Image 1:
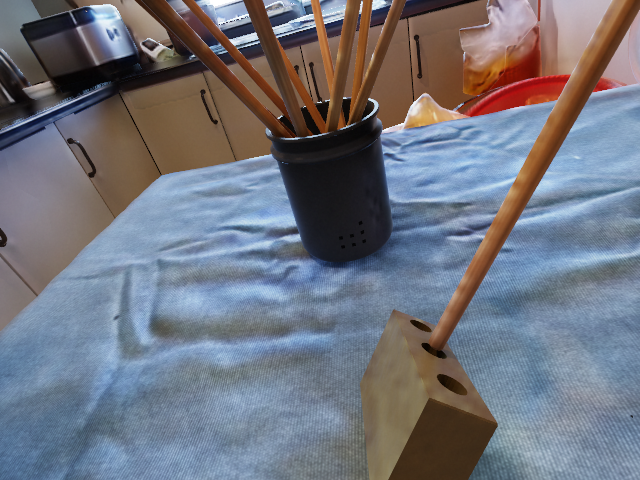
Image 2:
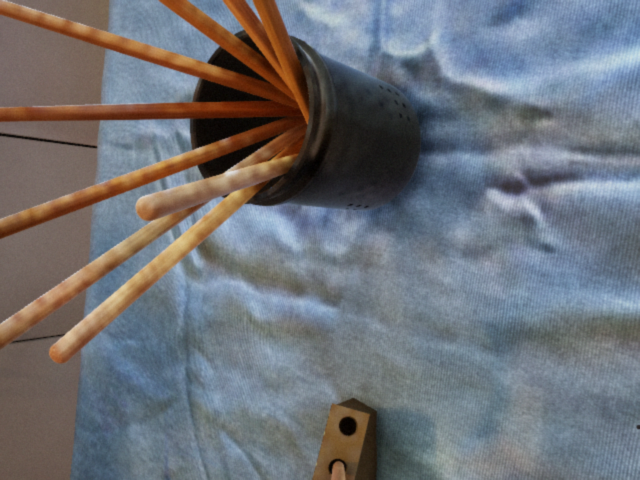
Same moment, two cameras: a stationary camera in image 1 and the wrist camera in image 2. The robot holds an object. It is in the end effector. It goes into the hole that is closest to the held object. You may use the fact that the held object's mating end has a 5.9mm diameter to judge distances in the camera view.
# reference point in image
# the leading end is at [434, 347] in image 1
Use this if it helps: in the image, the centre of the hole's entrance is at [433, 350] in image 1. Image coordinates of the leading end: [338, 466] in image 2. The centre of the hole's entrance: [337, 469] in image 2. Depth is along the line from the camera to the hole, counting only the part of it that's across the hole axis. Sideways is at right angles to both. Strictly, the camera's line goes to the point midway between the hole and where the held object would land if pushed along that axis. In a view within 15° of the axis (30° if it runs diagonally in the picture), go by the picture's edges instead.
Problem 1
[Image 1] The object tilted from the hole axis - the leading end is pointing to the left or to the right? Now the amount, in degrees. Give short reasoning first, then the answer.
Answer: Leading end at [434, 347]
50 mm back along its center line: [503, 224]
If it were straight, that would be at [496, 220]
The difference has a component of 7.8 px to the right
At about 3.27 px/mm, that's 7.8 / 3.27 = 2.4 mm
Its rear end leans asin(2.4 / 50) = 3° that way, so its leading end points to the left
So: 3° left

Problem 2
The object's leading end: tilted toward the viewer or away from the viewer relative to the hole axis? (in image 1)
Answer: Away

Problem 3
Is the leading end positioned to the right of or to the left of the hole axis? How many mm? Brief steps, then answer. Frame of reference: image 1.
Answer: Leading end at [434, 347], hole at [433, 350]
Gap along the axis ≈ 0.9 mm
Pushed straight in, it lands at [433, 349]
Its miss has a component of 1.1 px to the left
Scale that way ≈ 2.97 px/mm
Offset = 1.1 / 2.97 = 0.4 mm
So: 0.4 mm left

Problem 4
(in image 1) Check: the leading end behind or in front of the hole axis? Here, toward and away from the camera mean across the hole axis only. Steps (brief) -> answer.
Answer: Leading end at [434, 347], hole at [433, 350]
Gap along the axis ≈ 0.9 mm
Pushed straight in, it lands at [433, 349]
Its miss has a component of 0.9 px away from the viewer
Scale that way ≈ 0.91 px/mm
Offset = 0.9 / 0.91 = 1.0 mm
So: Behind
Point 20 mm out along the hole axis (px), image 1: [457, 302]
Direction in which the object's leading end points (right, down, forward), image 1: [-0.36, 0.89, 0.28]
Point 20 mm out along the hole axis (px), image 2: [338, 471]
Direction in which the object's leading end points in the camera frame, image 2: [0.03, 0.24, 0.97]
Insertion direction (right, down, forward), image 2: [0.02, 0.32, 0.95]
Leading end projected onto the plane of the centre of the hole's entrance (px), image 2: [338, 466]

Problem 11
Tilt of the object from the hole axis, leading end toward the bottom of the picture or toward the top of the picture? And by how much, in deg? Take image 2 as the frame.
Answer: 5° up

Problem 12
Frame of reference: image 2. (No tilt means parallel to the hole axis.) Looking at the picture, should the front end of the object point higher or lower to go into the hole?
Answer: lower

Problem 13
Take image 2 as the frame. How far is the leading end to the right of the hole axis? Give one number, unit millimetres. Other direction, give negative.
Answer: +0.4
